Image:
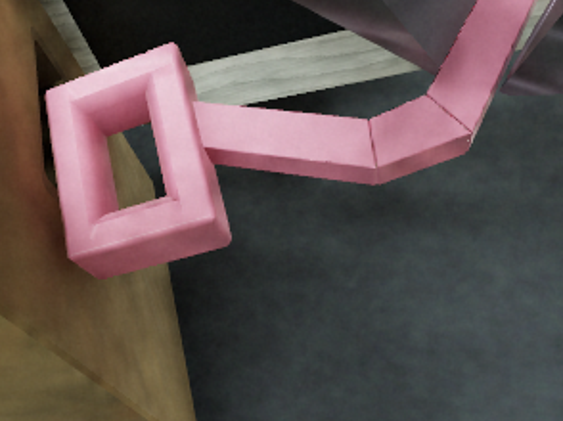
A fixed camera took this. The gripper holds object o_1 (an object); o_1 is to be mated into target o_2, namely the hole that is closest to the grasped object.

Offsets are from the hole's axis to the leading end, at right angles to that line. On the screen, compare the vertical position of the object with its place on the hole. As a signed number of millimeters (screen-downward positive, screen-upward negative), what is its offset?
+10.2 mm

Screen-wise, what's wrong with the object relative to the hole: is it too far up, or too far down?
It's too far down on the screen.

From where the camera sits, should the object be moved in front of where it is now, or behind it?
behind

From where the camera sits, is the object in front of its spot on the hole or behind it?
in front
